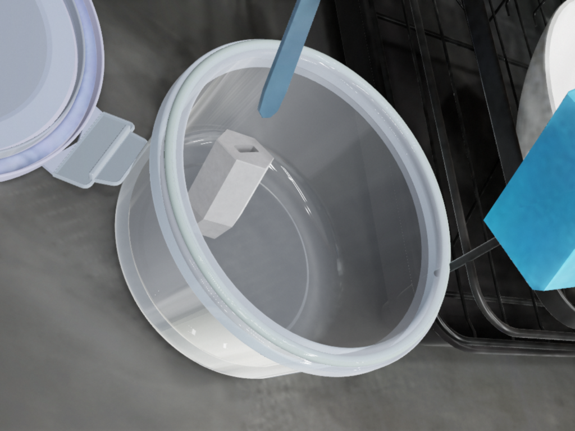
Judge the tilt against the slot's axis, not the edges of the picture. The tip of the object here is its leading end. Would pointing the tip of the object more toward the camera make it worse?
No

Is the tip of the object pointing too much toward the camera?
No

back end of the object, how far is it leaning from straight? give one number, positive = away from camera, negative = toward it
-7°

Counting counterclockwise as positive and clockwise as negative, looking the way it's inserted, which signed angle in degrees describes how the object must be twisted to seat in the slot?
14°

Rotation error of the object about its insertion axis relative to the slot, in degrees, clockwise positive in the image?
+14

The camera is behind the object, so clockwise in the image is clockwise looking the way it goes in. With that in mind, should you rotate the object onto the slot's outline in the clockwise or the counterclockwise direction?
Rotate it in the counterclockwise direction.

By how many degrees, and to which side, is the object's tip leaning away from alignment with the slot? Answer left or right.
9 degrees, right
